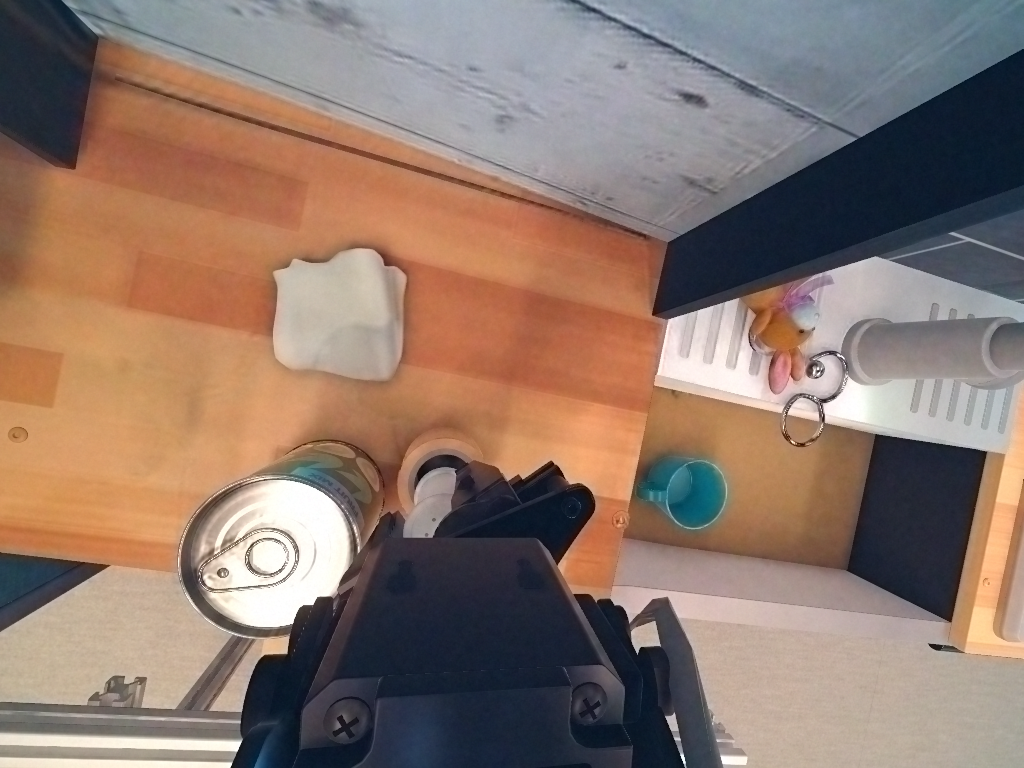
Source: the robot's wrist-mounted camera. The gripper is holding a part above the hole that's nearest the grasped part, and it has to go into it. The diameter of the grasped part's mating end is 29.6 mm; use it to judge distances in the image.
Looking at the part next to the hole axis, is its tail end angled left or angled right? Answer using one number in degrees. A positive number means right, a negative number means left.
-1
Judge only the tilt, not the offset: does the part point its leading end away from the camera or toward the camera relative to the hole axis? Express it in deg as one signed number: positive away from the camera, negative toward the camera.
+2
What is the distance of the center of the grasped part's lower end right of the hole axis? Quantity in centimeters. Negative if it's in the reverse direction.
-0.04
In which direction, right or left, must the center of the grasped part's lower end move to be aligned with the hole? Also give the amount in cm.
Right, 0.04 cm
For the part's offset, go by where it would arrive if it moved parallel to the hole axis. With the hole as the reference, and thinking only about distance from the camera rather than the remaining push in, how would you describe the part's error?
Further from the camera than the target
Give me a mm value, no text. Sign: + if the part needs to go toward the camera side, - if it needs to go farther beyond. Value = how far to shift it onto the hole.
5.5
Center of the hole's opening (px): [444, 483]
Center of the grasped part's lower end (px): [444, 495]
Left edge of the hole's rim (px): [414, 486]
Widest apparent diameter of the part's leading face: 60 px
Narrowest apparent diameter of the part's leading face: 57 px
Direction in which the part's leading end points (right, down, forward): [-0.16, -0.01, 0.99]
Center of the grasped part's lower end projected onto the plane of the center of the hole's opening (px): [444, 494]
